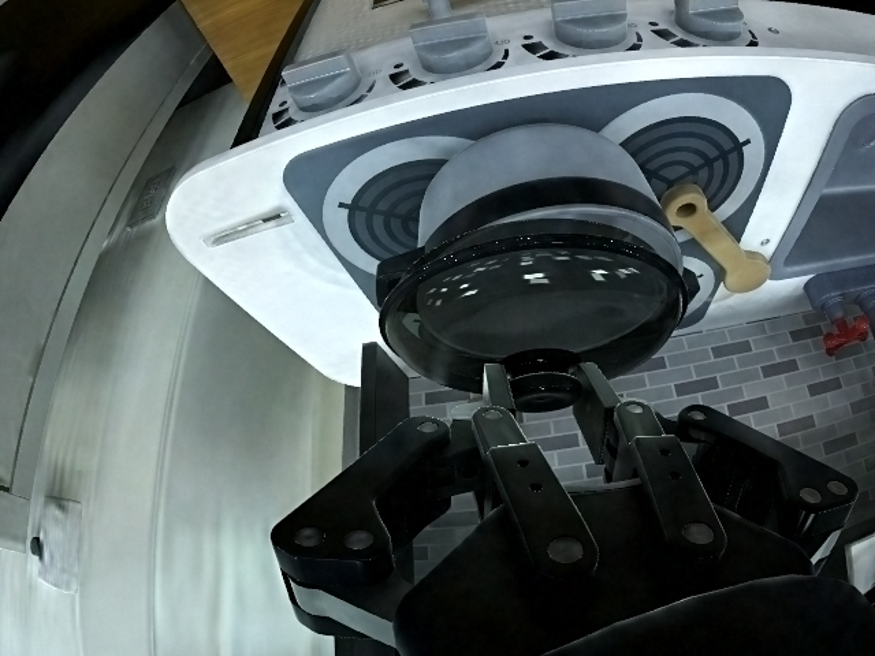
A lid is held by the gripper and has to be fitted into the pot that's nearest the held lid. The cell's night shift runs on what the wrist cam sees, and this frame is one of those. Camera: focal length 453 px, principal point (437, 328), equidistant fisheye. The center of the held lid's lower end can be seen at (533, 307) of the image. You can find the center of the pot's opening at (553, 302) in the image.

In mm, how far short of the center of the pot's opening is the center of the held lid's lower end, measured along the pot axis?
14 mm
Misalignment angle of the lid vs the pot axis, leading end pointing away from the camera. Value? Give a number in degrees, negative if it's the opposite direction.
-0.8
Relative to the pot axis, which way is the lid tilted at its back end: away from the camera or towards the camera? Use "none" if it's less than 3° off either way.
none
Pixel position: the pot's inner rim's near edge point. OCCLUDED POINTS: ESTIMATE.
(540, 218)
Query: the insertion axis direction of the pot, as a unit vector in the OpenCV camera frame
[-0.04, -0.88, 0.48]
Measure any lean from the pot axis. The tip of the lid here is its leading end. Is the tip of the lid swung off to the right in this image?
Yes.
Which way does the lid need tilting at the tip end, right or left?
Left
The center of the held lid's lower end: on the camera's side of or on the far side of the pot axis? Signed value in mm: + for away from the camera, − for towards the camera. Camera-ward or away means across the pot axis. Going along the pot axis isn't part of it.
-24
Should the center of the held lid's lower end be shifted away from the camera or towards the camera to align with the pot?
Away
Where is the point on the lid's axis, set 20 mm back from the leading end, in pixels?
(537, 354)
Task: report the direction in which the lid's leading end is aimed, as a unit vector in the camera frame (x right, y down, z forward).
[0.01, -0.89, 0.45]
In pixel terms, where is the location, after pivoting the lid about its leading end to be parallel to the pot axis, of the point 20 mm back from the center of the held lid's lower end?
(540, 353)
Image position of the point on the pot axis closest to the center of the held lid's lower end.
(559, 329)
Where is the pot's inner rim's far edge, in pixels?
(560, 353)
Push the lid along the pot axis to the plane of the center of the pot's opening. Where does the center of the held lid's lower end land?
(528, 278)
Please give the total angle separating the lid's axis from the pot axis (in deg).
3.4
